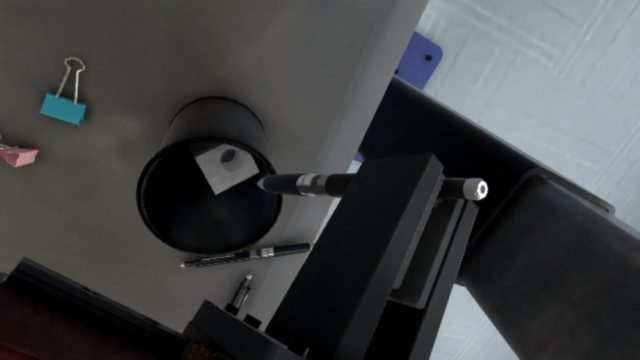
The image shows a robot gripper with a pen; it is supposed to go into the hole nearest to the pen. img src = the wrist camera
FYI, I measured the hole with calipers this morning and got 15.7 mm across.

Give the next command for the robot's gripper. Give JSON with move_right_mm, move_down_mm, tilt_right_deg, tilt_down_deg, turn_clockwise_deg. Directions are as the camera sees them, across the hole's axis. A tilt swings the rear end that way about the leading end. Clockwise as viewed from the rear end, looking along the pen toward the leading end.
{"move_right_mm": -7.6, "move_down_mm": -6.0, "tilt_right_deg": -11, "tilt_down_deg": 13, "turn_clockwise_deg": 0}
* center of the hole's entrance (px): (231,160)
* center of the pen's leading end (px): (259,183)
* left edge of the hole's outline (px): (219,161)
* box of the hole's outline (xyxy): [220, 148, 243, 171]
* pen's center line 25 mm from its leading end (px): (278,184)
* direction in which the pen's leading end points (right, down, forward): [-0.56, 0.00, 0.83]
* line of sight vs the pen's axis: 25 deg
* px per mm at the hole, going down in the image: 1.4
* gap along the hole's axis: 41.3 mm
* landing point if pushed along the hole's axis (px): (243,167)
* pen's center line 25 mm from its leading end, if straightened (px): (271,196)
